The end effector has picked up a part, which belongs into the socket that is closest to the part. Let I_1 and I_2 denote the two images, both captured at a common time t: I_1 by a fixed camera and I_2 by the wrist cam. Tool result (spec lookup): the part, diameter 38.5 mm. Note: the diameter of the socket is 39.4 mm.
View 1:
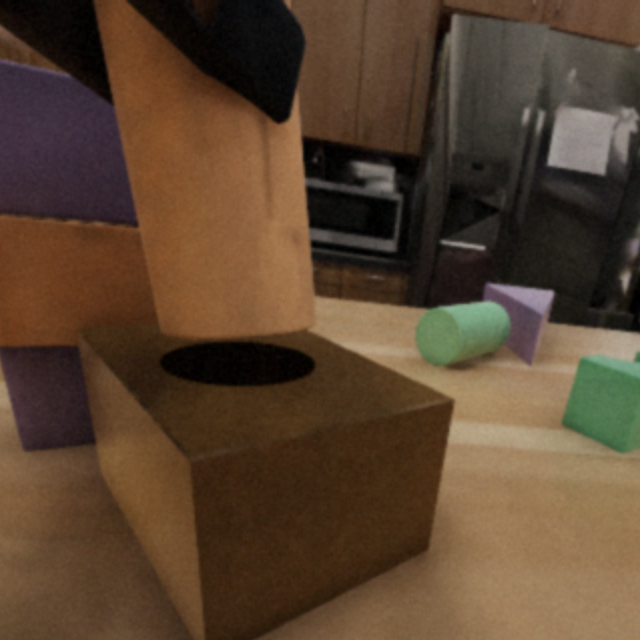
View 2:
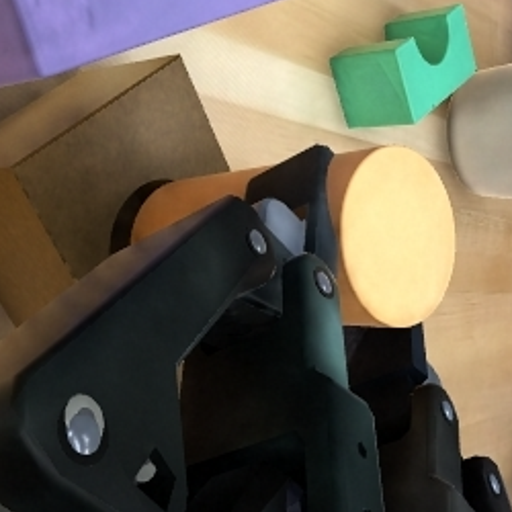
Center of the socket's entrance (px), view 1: [241, 361]
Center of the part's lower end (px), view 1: [242, 327]
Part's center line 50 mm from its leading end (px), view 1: [211, 100]
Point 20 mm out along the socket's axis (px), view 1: [239, 285]
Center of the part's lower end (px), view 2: [187, 246]
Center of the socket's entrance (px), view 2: [164, 245]
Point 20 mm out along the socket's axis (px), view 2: [213, 249]
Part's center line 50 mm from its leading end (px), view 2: [315, 239]
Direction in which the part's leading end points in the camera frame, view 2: [-0.66, 0.09, 0.74]
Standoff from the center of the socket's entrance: 9.3 mm
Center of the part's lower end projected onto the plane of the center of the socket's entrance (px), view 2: [165, 245]
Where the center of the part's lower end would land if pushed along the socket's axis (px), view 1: [243, 361]

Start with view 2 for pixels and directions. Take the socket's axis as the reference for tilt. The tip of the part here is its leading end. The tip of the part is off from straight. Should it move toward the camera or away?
toward

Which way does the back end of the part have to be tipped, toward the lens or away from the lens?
Away from the lens

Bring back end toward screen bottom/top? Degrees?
Toward screen bottom, 4.0°
